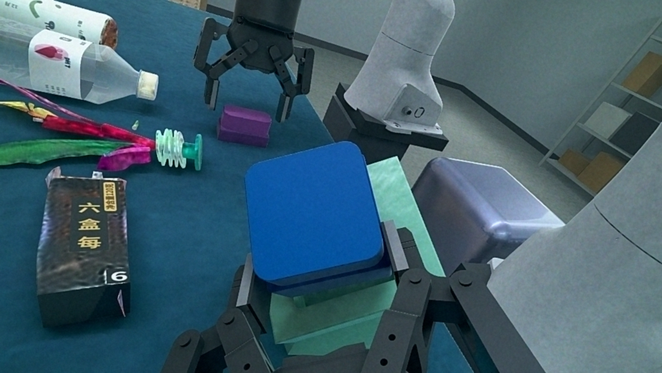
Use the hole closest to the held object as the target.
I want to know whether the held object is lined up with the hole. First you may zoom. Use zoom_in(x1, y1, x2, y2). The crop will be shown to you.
zoom_in(230, 140, 450, 360)
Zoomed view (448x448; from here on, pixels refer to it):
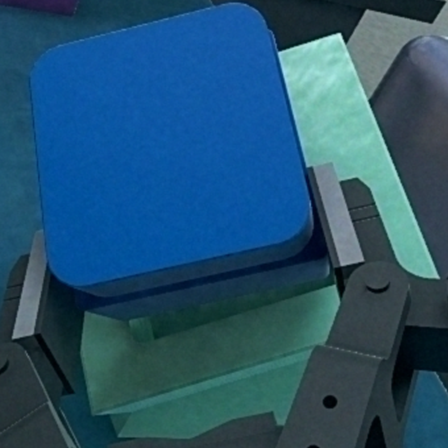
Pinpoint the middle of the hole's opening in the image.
[210, 209]
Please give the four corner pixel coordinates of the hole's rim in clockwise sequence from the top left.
[90, 146], [278, 87], [346, 281], [134, 345]
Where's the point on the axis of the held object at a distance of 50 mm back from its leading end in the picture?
[169, 148]
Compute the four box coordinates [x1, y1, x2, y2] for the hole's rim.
[90, 87, 346, 345]
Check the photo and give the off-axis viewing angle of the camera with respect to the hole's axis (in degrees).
16°
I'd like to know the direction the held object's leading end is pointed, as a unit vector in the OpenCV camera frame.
[0.17, 0.36, 0.92]
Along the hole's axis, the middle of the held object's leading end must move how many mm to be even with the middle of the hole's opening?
6.5 mm
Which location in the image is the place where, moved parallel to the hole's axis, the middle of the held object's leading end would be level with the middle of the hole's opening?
[206, 200]
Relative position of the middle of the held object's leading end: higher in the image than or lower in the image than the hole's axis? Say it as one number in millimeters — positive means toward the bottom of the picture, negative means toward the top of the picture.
-3.1
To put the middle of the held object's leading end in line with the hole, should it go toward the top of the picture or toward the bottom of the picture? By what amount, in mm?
down, 3.1 mm
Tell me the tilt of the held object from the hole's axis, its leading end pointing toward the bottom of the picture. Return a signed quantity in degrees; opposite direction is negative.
-1
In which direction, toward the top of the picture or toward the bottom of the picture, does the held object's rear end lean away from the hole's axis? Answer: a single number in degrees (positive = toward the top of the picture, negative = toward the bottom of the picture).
-1
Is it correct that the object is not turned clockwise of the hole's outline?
No
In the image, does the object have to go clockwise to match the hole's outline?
No.
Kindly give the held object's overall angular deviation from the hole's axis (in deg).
1°
